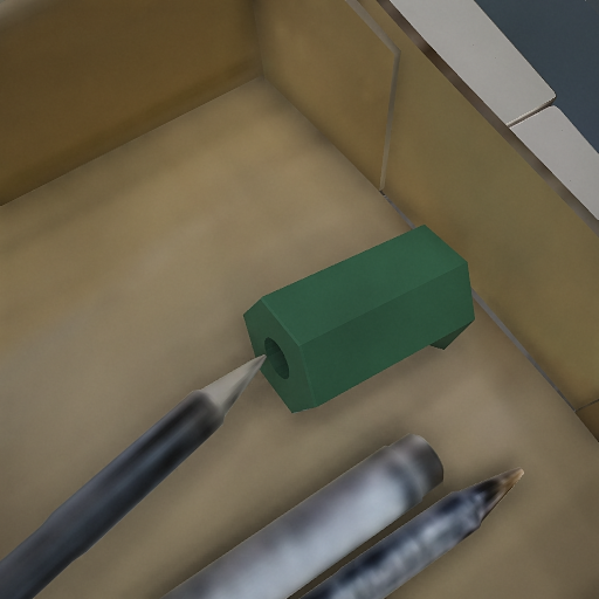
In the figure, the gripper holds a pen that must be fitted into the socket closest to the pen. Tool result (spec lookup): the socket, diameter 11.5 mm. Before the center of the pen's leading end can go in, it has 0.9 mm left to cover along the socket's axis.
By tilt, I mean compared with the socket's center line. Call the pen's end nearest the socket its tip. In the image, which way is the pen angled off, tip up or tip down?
Tip up
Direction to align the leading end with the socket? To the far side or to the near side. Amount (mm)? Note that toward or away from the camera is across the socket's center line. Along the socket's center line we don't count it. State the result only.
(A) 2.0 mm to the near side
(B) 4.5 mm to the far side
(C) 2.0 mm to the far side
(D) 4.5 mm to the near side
D
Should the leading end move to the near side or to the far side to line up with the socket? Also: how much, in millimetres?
near side, 4.5 mm
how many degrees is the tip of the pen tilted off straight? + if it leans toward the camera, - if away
-7°
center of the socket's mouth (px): (276, 358)
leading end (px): (265, 356)
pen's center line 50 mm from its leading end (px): (109, 496)
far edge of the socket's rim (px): (269, 361)
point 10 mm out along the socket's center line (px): (242, 375)
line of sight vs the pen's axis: 65°
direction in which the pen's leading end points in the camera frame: [0.65, -0.56, 0.52]
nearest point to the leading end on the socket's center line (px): (273, 360)
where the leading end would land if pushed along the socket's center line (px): (268, 354)
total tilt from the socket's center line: 16°
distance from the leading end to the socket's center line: 4.9 mm
